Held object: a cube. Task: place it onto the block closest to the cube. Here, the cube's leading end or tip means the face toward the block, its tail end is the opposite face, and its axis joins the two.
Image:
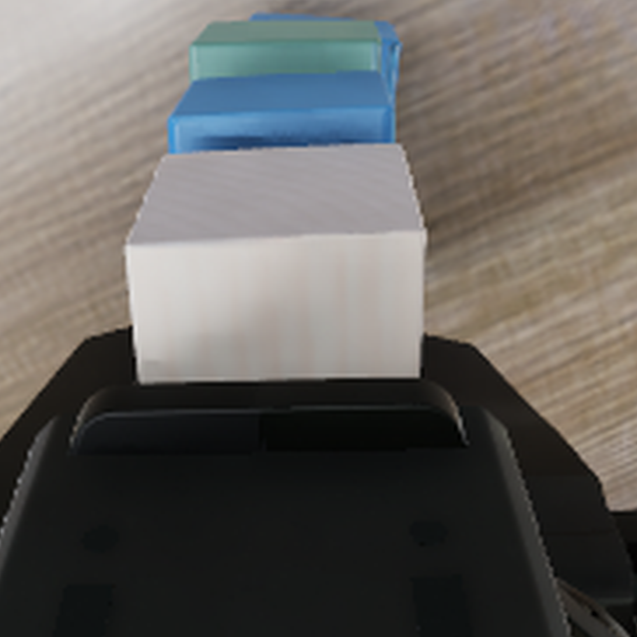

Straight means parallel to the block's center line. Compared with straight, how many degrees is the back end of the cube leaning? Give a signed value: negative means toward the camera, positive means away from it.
+4°

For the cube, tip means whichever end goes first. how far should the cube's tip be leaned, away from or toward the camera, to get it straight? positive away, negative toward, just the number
+4°

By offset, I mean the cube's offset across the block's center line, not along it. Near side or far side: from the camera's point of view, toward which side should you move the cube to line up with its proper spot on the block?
Near side

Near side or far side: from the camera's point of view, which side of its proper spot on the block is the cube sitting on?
Far side

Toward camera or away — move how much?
2.1 mm toward the camera.
